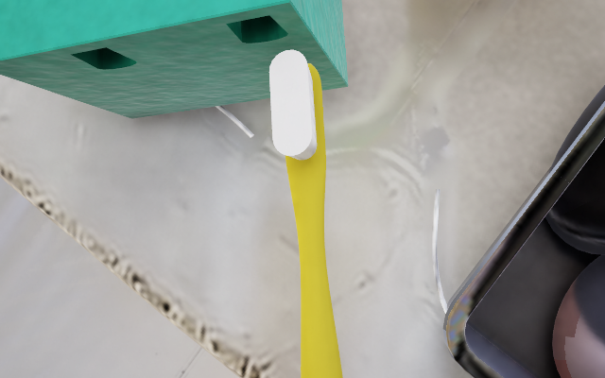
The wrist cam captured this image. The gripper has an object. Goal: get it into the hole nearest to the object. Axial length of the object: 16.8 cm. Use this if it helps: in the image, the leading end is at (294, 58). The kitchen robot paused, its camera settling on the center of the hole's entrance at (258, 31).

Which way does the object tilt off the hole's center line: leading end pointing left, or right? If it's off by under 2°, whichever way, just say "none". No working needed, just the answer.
none

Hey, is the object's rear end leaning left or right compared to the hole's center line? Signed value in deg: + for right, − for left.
-1
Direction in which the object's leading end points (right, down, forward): [-0.06, -0.98, 0.21]
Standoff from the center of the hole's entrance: 8.6 mm

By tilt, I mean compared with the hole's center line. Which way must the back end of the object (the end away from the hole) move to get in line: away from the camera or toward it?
Away from the camera

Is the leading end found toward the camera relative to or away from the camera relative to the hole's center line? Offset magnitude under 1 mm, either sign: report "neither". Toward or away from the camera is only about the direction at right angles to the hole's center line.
neither

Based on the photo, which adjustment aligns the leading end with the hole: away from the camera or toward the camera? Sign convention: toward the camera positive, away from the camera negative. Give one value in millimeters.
0.1
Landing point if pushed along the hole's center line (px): (292, 29)
